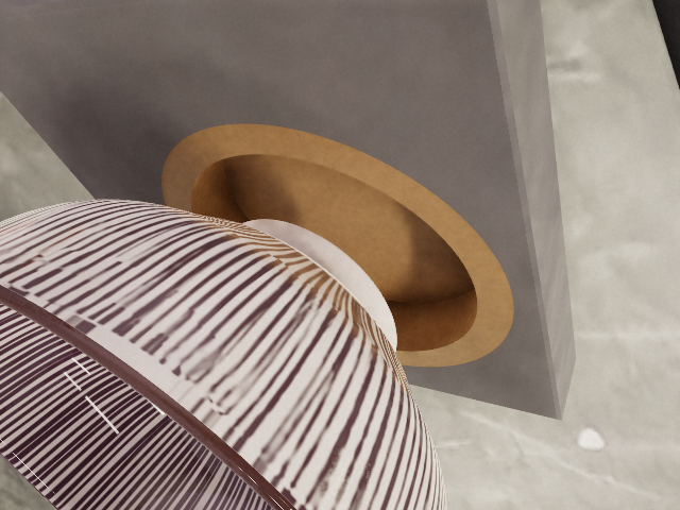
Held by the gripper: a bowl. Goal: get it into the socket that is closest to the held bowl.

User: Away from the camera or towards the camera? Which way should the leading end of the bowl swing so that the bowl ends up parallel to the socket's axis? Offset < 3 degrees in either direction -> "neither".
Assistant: Towards
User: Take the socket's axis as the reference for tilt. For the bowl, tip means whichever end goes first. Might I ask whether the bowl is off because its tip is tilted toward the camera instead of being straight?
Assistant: No
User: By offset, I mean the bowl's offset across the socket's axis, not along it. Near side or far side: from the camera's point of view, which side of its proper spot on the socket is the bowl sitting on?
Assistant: Far side
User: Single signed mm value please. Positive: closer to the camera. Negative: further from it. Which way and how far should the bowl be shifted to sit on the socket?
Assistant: 1.0
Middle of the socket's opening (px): (326, 267)
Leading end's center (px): (306, 301)
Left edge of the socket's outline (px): (190, 197)
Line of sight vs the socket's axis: 61.5 degrees
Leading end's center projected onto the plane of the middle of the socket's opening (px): (324, 268)
